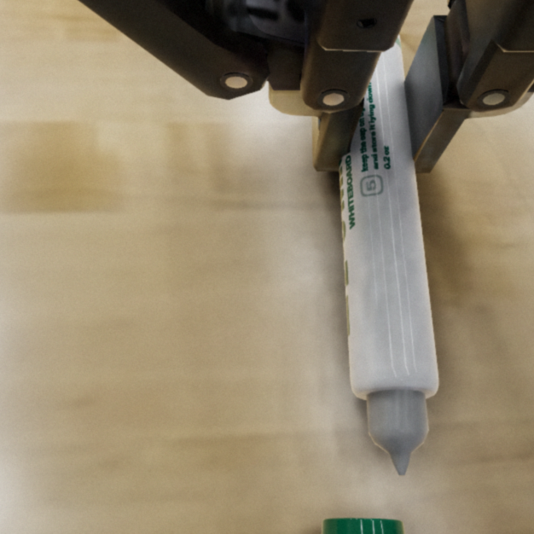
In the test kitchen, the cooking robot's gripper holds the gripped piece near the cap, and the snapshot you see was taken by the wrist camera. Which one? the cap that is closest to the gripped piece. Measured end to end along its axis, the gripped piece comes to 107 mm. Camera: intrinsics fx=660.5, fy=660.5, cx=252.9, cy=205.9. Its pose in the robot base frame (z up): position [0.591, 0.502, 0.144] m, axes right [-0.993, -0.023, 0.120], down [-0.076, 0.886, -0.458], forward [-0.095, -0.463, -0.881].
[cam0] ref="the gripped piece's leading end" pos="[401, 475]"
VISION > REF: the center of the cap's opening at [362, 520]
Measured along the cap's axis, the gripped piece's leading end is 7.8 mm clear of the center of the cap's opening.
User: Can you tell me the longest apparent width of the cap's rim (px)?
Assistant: 73 px
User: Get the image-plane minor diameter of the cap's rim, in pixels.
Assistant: 4 px
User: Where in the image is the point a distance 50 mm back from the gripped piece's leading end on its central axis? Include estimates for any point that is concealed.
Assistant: [382, 237]
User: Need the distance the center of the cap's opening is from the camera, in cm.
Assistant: 13.9 cm
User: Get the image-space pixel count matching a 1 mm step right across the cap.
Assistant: 5.4
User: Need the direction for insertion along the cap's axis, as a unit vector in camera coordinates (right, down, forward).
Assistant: [-0.02, 0.88, -0.47]
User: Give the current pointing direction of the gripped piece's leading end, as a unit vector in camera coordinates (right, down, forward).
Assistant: [-0.01, 0.89, -0.46]
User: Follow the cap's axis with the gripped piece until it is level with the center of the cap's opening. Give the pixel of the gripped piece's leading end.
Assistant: [405, 520]
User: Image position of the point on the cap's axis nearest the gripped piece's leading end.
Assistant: [360, 475]
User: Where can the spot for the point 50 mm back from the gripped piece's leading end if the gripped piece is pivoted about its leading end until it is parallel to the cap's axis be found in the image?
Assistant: [383, 238]
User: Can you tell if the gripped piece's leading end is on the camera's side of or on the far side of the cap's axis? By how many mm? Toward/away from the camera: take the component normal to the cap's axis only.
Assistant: Hard to tell from this view: somewhere between 11 mm to the camera's side and 3 mm to the far side. A closer look or another angle would help.
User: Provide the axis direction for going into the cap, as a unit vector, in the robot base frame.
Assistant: [0.00, 1.00, 0.00]
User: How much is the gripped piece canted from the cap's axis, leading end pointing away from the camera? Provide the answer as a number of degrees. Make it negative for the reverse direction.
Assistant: 1
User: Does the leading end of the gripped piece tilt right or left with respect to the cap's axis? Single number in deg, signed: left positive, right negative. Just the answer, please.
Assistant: 0
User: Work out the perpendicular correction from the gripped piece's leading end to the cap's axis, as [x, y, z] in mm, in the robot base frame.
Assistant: [7.4, 0.0, -2.8]
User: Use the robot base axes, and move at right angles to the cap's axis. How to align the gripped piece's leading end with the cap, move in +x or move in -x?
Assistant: +x
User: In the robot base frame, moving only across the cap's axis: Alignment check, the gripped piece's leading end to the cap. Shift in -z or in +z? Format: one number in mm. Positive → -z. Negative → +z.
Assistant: 3
